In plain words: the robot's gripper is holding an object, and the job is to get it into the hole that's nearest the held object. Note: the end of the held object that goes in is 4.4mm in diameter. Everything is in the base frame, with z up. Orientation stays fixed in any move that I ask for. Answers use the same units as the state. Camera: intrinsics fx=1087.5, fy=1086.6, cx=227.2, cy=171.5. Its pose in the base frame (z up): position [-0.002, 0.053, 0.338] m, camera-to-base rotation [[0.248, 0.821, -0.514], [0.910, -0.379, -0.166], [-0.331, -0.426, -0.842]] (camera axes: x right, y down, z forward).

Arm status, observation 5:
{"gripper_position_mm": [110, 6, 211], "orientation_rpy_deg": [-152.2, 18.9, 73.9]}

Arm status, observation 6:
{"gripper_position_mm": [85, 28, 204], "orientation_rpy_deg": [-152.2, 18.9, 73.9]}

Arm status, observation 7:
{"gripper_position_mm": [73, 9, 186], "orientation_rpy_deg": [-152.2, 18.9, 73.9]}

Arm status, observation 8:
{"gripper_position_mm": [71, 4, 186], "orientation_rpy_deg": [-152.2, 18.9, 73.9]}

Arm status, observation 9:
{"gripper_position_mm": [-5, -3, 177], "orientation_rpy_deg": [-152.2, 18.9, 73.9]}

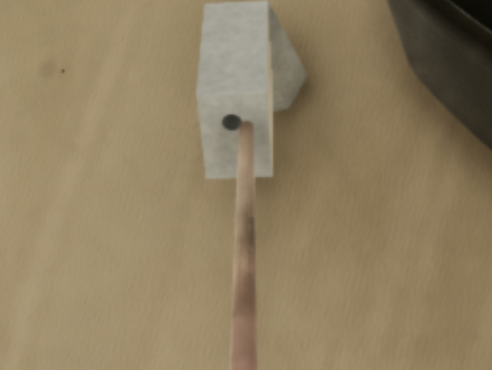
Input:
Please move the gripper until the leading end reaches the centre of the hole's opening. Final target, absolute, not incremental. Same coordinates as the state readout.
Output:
[-7, -6, 178]
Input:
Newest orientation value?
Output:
[-152.2, 18.9, 73.9]
